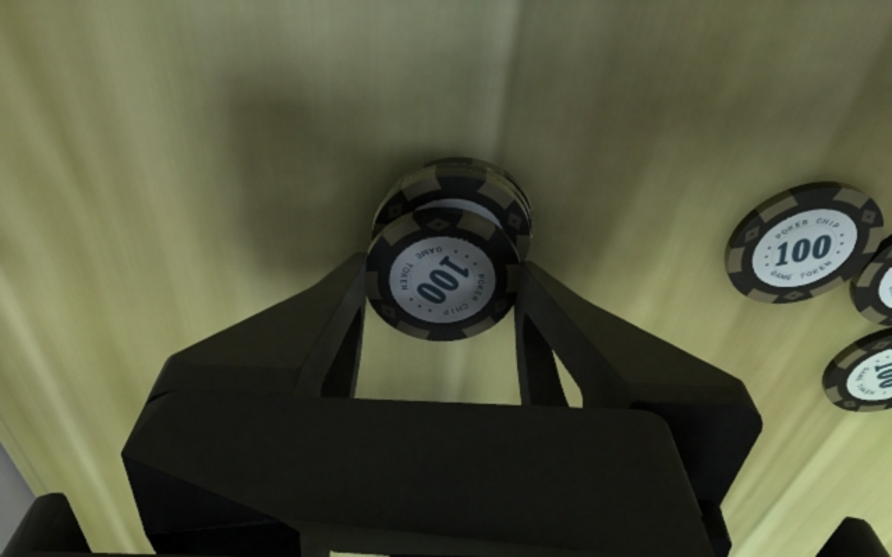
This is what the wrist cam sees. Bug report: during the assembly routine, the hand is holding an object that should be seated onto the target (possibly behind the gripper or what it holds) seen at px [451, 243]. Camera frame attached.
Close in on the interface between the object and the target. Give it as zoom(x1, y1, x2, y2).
zoom(290, 50, 640, 400)
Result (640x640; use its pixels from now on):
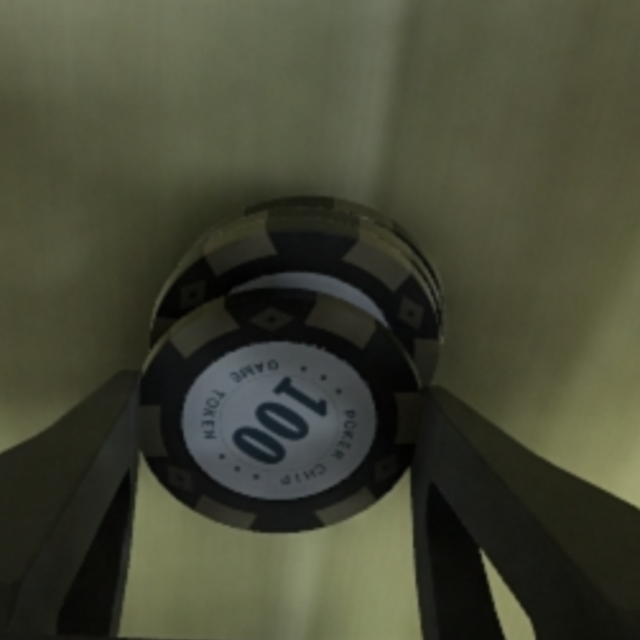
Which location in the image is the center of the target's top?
(295, 354)
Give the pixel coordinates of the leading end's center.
(279, 411)
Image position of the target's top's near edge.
(292, 227)
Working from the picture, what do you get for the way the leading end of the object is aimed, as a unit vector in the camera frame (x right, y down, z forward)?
[-0.01, -0.58, 0.81]
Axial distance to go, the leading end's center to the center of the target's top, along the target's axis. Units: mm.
3 mm
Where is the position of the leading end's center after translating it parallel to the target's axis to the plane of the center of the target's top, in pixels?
(278, 397)
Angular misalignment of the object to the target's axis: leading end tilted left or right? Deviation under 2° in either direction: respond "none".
none
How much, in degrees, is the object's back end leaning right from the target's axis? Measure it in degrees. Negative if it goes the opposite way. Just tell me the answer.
0
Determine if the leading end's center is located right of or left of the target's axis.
Left
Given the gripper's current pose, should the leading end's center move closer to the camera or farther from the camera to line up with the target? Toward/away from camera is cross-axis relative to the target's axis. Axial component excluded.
Closer
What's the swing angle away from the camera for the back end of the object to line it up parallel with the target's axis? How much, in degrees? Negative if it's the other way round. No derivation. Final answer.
5
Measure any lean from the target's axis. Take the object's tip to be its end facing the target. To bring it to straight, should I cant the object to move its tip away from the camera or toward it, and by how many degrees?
Tip toward the camera, 5°
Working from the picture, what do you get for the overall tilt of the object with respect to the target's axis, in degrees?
5
